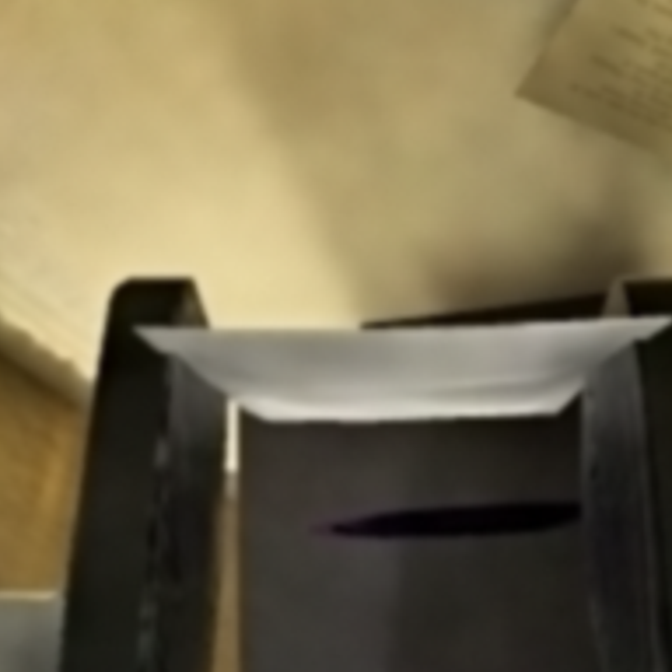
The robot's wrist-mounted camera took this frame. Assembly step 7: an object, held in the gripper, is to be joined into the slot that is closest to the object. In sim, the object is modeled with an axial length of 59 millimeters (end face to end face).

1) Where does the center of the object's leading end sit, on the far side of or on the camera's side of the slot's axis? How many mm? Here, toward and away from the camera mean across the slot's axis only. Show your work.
Leading end at (414, 417), slot at (461, 520)
Gap along the axis ≈ 10.0 mm
Pushed straight in, it lands at (435, 429)
Its miss has a component of 61.9 px away from the camera
Scale that way ≈ 6.83 px/mm
Offset = 61.9 / 6.83 = 9.1 mm
Final answer: Far side, 9.1 mm

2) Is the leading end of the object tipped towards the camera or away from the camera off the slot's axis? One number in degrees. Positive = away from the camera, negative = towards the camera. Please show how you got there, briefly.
Leading end at (414, 417)
50 mm back along its center line: (397, 351)
If it were straight, that would be at (234, 307)
The difference has a component of 155.5 px towards the camera
At about 11.15 px/mm, that's 155.5 / 11.15 = 13.9 mm
Its rear end leans asin(13.9 / 50) = 16° that way, so its leading end points away from the camera
Final answer: 16

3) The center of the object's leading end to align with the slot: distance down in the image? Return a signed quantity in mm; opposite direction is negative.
10.3
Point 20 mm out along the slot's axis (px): (420, 509)
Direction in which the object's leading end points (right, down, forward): [0.05, 0.31, 0.95]
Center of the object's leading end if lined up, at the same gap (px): (442, 515)
